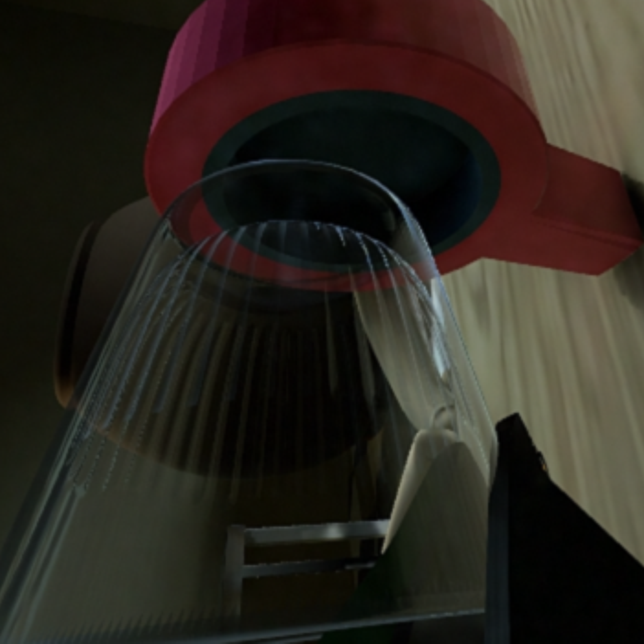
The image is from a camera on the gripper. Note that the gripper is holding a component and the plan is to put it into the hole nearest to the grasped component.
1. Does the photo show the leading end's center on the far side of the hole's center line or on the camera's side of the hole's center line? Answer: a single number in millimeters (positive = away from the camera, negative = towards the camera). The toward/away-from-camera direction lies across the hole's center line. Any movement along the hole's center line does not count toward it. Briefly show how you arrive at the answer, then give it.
Leading end at (294, 231), hole at (356, 198)
Gap along the axis ≈ 14.9 mm
Pushed straight in, it lands at (296, 182)
Its miss has a component of 15.9 px towards the camera
Scale that way ≈ 2.42 px/mm
Offset = 15.9 / 2.42 = 6.6 mm
=> -6.6

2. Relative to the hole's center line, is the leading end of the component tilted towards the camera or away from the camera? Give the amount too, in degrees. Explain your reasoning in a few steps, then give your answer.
If it were straight, the component would be seen about 56° from end-on
It's seen about 57° from end-on
Its rear end leans 57 - 56 = 1° away from the camera, so its leading end points towards the camera
=> 1° towards

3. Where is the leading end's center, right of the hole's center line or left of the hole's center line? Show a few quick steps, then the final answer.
Leading end at (294, 231), hole at (356, 198)
Gap along the axis ≈ 14.9 mm
Pushed straight in, it lands at (296, 182)
Its miss has a component of 59.9 px left
Scale that way ≈ 3.98 px/mm
Offset = 59.9 / 3.98 = 15.1 mm
=> left

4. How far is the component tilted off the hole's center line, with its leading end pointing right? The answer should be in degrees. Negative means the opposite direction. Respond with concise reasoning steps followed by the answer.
Leading end at (294, 231)
50 mm back along its center line: (287, 456)
If it were straight, that would be at (284, 454)
The difference has a component of 2.1 px right
At about 5.51 px/mm, that's 2.1 / 5.51 = 0.4 mm
Its rear end leans asin(0.4 / 50) = 0° that way
=> 0
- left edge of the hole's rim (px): (223, 197)
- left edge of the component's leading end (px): (169, 232)
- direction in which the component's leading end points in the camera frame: [-0.10, -0.81, 0.57]
